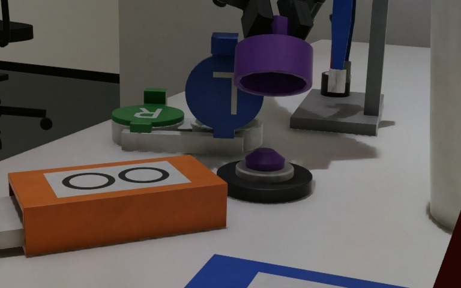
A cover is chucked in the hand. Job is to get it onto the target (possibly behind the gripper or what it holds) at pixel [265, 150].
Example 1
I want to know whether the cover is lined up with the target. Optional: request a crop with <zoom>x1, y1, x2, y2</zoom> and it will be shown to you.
<zoom>150, 10, 330, 190</zoom>
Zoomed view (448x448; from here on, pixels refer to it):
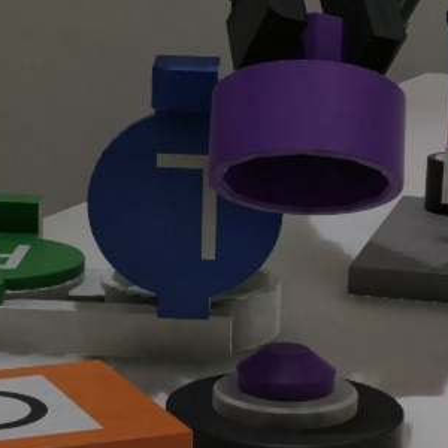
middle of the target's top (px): [287, 348]
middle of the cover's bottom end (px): [305, 184]
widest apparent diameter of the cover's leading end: 196 px
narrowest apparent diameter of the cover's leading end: 65 px
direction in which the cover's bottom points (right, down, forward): [-0.06, 0.97, -0.25]
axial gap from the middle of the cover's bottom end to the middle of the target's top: 33.3 mm
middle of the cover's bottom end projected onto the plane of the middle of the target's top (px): [298, 350]
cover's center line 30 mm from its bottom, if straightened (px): [312, 28]
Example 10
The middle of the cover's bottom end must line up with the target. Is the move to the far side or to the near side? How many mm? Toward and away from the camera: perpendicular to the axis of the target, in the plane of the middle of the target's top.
far side, 0.7 mm
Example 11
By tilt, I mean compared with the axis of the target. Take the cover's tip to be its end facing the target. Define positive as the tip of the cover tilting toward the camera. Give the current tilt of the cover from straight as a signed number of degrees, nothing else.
30
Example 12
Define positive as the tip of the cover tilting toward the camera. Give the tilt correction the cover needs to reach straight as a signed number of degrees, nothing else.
-30
